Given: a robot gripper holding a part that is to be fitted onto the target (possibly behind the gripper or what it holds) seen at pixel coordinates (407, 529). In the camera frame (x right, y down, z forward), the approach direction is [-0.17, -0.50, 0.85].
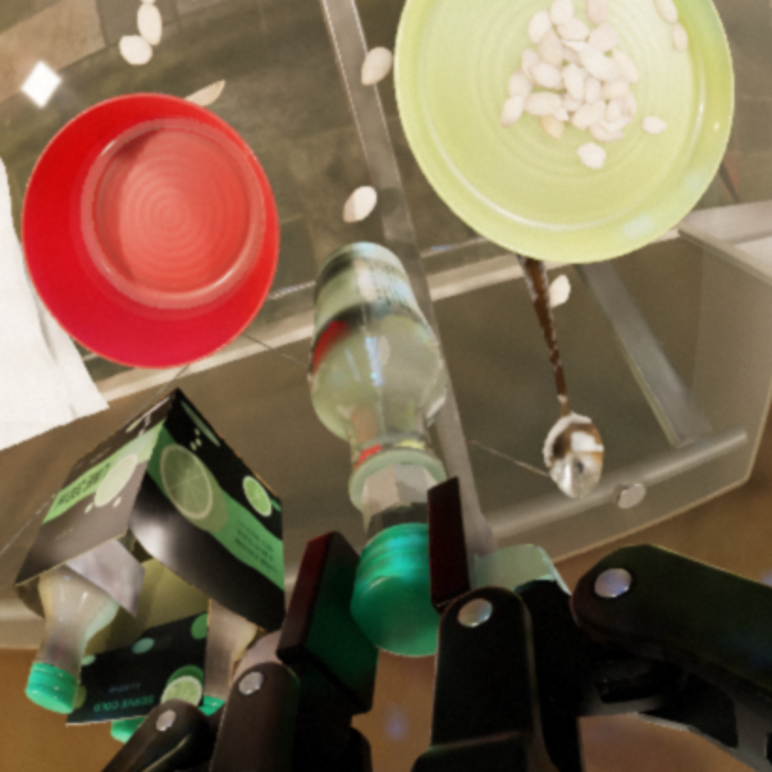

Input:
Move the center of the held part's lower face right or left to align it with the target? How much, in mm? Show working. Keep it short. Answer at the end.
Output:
Leading end at x=415, y=569, target at x=407, y=529
Gap along the axis ≈ 12.4 mm
Pushed straight on, it lands at x=406, y=528
Its miss has a component of 0.2 px left
Scale that way ≈ 4.14 px/mm
Offset = 0.2 / 4.14 = 0.0 mm
So: 0.0 mm
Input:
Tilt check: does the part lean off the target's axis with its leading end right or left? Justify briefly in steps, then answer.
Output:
Leading end at x=415, y=569
10 mm back along its center line: x=414, y=596
If it were straight, that would be at x=422, y=605
The difference has a component of 6.4 px left
At about 4.79 px/mm, that's 6.4 / 4.79 = 1.3 mm
Its rear end leans asin(1.3 / 10) = 7° that way, so its leading end points right
So: right
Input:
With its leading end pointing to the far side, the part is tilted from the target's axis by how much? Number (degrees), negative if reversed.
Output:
19
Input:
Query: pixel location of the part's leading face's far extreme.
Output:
x=421, y=611
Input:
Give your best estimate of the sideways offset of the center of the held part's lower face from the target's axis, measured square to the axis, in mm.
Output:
0.1
